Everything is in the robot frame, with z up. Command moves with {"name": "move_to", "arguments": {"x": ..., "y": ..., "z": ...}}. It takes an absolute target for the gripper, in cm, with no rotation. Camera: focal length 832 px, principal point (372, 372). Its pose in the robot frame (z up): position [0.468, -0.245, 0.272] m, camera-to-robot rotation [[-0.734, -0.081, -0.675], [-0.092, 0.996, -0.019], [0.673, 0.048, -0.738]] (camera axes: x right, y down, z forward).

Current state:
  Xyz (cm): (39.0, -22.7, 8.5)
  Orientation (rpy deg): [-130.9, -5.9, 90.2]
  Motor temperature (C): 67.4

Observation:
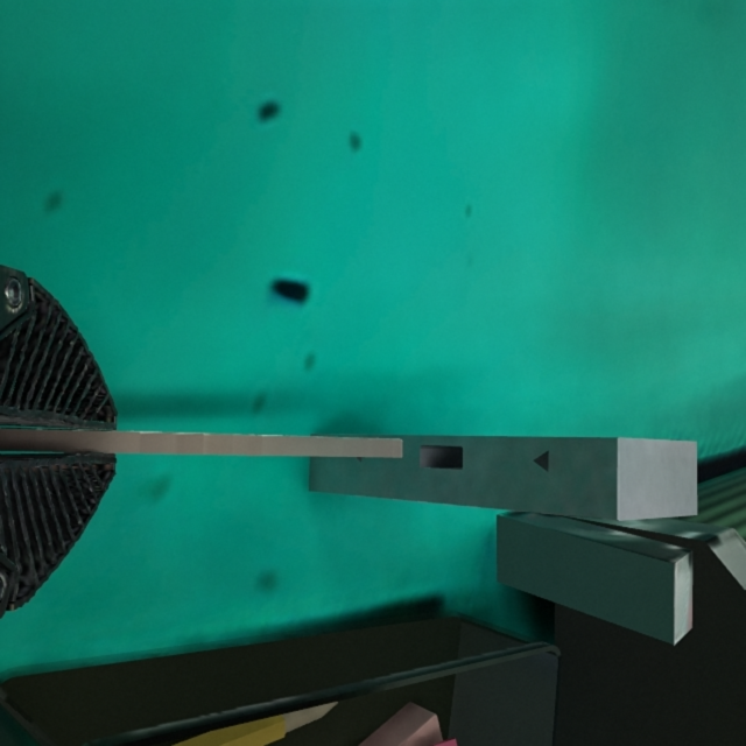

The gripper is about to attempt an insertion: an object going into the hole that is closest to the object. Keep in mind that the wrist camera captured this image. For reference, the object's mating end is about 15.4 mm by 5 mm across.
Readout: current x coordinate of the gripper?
39.0
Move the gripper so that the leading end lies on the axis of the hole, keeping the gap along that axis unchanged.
{"name": "move_to", "arguments": {"x": 39.0, "y": -22.4, "z": 8.3}}
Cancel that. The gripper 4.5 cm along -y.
{"name": "move_to", "arguments": {"x": 39.0, "y": -27.2, "z": 8.5}}
